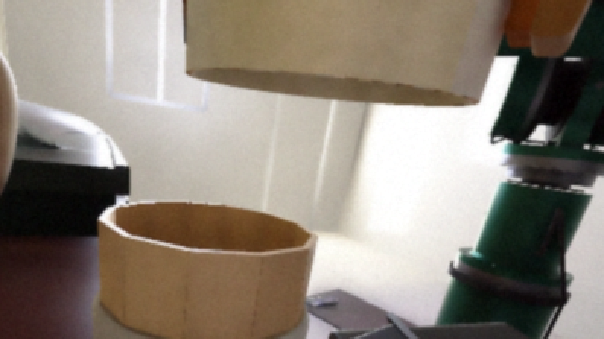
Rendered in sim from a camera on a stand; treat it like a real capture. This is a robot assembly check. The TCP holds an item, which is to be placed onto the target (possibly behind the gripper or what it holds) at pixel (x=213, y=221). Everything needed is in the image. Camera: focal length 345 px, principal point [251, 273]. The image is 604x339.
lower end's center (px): [324, 91]
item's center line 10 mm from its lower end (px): [334, 27]
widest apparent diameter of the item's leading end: 296 px
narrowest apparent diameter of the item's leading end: 23 px
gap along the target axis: 28.3 mm
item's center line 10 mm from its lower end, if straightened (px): [335, 29]
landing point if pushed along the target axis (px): [298, 237]
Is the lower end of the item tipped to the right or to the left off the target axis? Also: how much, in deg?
right, 1°
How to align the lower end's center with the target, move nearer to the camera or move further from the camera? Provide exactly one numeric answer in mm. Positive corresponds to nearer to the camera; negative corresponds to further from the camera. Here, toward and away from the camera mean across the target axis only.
-4.1
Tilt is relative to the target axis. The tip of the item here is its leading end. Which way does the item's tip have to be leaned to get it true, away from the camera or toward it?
Toward
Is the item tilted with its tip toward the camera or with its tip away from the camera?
It's tilted 5° with its tip away from the camera.
